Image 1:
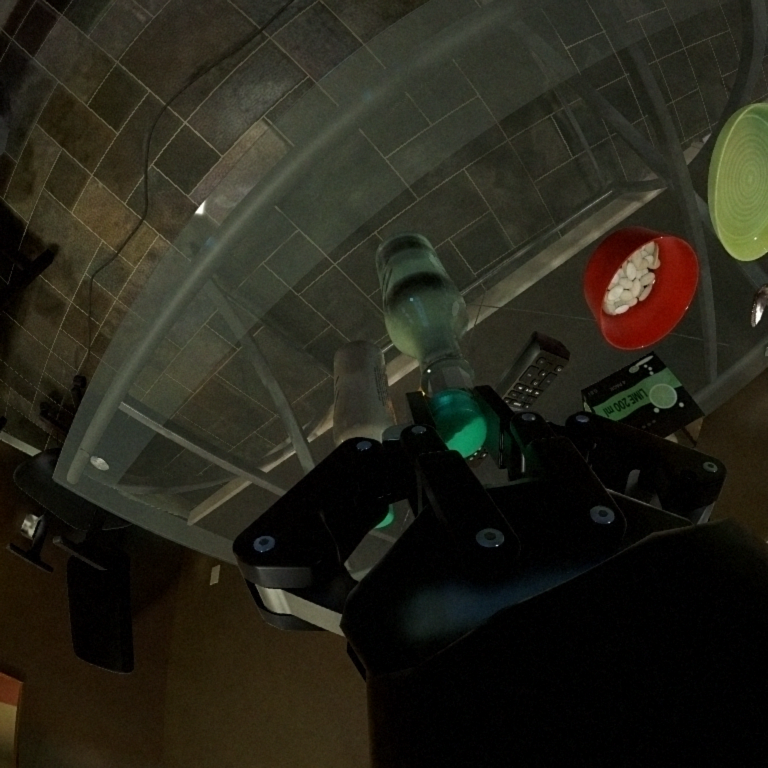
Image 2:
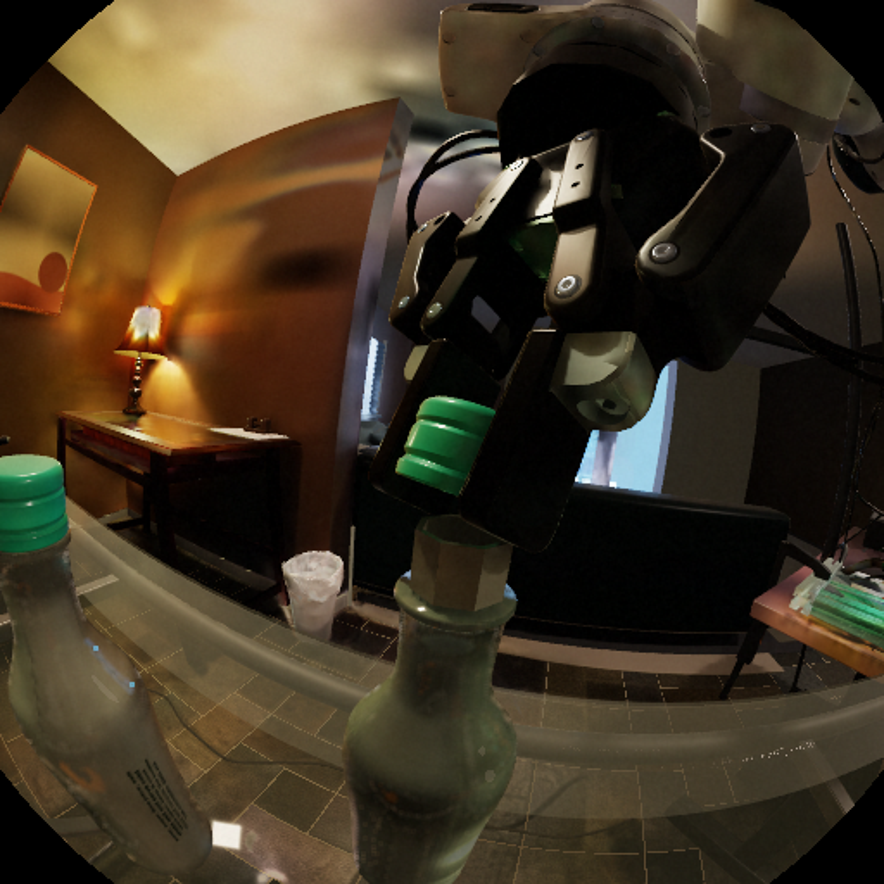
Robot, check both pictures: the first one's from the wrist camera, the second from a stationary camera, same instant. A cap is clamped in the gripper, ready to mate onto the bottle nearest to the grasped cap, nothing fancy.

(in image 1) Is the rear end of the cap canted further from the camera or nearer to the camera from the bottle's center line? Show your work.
If it were straight, the cap would be seen about 49° from end-on
It's seen about 31° from end-on
Its rear end leans 49 - 31 = 18° nearer to the camera, so its leading end points further from the camera
=> nearer

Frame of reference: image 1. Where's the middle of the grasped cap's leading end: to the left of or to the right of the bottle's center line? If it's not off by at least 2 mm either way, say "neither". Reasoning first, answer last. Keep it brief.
Leading end at x=450, y=415, bottle at x=454, y=402
Gap along the axis ≈ 6.5 mm
Pushed straight on, it lands at x=446, y=404
Its miss has a component of 8.4 px to the left
Scale that way ≈ 2.22 px/mm
Offset = 8.4 / 2.22 = 3.8 mm
=> left

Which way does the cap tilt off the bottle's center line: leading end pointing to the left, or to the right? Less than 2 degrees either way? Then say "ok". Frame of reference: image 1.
left
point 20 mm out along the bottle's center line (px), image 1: x=465, y=435
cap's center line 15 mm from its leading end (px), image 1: x=457, y=432
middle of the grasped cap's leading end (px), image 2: x=453, y=494
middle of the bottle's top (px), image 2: x=465, y=529
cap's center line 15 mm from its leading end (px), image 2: x=478, y=427
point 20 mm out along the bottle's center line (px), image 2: x=478, y=432
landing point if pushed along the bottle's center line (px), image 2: x=449, y=524

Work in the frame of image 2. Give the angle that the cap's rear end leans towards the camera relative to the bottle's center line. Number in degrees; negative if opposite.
-14

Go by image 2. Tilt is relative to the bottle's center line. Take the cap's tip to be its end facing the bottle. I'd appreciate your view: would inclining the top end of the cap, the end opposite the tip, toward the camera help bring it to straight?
Yes

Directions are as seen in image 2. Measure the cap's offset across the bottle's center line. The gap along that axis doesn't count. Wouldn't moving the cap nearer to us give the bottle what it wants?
Yes

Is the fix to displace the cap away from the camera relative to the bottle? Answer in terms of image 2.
No
